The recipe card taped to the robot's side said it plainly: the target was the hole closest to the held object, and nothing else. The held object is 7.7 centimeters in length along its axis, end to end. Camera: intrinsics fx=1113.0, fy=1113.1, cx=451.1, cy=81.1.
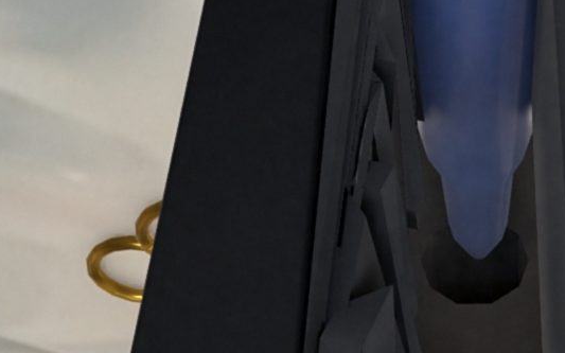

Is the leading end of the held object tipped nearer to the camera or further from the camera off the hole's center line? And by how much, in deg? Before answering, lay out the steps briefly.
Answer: If it were straight, the held object would be seen about 35° from end-on
It's seen about 23° from end-on
Its back end leans 35 - 23 = 12° nearer to the camera, so its leading end points further from the camera
Answer: further, 12°
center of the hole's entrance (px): (474, 259)
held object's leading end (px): (478, 250)
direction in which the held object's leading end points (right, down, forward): [0.03, 0.52, 0.86]
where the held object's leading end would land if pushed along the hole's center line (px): (479, 261)
